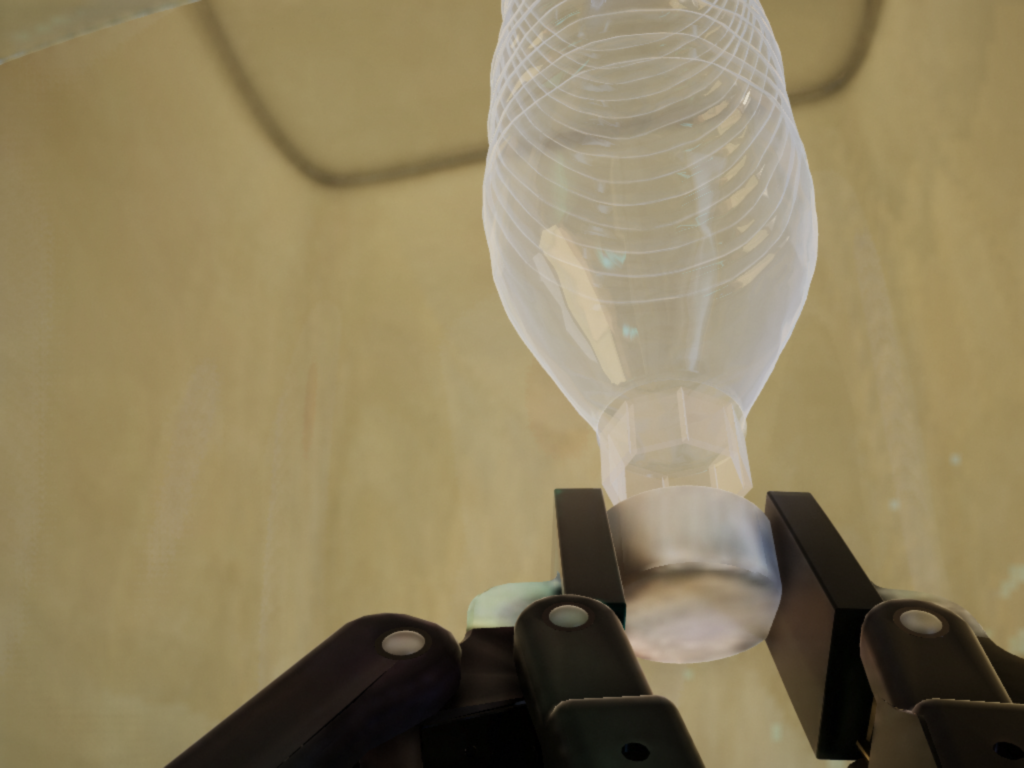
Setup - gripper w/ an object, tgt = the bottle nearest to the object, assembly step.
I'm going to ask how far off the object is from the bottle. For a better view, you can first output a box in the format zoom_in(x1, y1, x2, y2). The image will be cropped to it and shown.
zoom_in(500, 330, 830, 660)
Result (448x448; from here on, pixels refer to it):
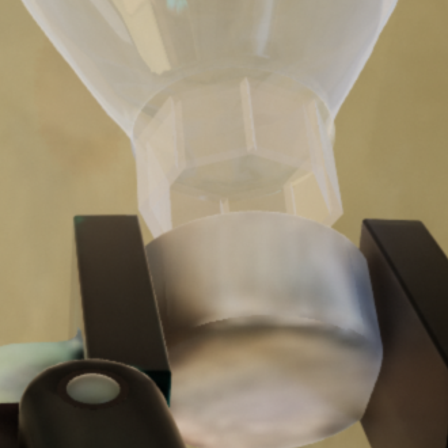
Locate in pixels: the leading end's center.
(243, 282)
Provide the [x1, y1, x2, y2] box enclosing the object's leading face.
[118, 205, 370, 351]
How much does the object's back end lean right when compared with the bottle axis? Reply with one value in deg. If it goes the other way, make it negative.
1
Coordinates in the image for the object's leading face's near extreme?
(235, 205)
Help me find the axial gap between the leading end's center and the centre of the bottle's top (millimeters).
7 mm
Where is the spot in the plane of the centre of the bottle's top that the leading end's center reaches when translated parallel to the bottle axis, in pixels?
(238, 235)
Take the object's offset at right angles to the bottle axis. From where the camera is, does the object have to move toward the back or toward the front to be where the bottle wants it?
front
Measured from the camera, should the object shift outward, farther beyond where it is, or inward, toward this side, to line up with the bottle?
Inward
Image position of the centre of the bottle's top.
(240, 211)
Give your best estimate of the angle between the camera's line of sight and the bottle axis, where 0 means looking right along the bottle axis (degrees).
52°
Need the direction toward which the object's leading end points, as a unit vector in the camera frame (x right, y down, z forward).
[0.01, -0.73, 0.69]
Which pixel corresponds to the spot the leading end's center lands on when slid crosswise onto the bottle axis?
(245, 259)
